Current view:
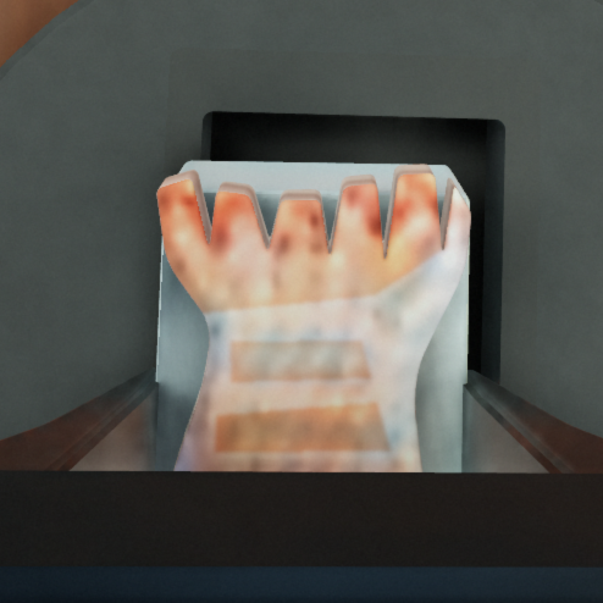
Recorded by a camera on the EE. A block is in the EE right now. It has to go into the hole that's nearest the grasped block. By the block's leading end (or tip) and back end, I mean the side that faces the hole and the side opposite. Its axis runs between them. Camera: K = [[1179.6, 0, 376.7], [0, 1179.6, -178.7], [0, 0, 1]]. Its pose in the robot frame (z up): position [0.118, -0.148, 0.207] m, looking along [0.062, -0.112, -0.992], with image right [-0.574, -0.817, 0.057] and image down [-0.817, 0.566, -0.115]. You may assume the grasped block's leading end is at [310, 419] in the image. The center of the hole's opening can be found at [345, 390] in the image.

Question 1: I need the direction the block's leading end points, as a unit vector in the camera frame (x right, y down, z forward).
[-0.05, 0.11, 0.99]

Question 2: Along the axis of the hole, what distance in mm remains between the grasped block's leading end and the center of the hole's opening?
1.2 mm

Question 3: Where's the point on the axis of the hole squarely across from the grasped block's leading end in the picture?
[345, 393]

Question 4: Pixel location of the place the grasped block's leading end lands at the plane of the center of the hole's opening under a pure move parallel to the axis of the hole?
[310, 415]

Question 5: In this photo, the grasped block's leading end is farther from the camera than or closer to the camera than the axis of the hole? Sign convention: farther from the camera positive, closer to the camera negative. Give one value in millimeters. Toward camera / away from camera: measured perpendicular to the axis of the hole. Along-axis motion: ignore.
2.9

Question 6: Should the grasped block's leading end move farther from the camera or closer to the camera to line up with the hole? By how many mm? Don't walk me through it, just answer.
2.9 mm closer

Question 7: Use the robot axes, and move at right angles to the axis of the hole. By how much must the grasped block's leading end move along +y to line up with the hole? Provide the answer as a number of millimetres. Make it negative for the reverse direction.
-5.7

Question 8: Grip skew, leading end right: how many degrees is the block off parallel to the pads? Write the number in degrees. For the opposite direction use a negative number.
0

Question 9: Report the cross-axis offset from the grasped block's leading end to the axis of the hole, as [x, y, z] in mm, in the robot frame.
[-0.1, -5.7, 0.0]

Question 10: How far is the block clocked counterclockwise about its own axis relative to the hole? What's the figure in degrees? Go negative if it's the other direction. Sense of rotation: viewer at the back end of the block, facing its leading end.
1

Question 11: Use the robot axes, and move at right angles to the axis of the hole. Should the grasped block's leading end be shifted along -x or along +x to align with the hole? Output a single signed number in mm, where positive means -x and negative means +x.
0.1

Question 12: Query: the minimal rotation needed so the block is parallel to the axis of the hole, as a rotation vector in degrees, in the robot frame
[0, 0, 0]

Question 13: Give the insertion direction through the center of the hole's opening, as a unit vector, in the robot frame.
[0.00, 0.00, -1.00]
